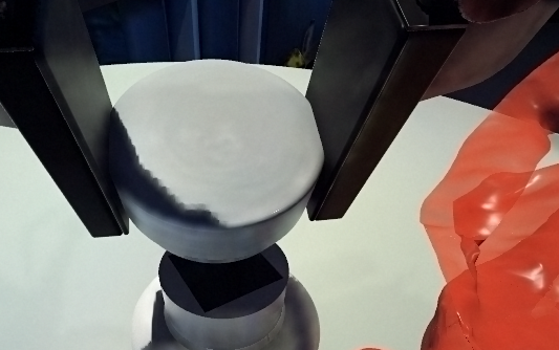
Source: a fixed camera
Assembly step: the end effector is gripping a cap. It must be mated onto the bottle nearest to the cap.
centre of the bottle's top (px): (223, 266)
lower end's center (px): (214, 190)
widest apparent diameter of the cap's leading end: 163 px
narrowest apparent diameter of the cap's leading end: 134 px
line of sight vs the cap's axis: 39°
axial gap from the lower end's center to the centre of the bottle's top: 16.3 mm
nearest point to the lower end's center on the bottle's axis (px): (222, 210)
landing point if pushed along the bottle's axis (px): (216, 245)
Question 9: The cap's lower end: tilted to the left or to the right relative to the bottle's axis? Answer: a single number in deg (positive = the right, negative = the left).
-2
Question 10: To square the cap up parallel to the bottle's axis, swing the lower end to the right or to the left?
right
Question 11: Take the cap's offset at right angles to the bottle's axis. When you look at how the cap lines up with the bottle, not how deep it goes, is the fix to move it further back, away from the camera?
No
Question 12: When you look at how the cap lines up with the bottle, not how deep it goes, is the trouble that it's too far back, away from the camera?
Yes
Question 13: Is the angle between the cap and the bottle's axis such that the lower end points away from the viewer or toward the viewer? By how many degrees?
away, 19°
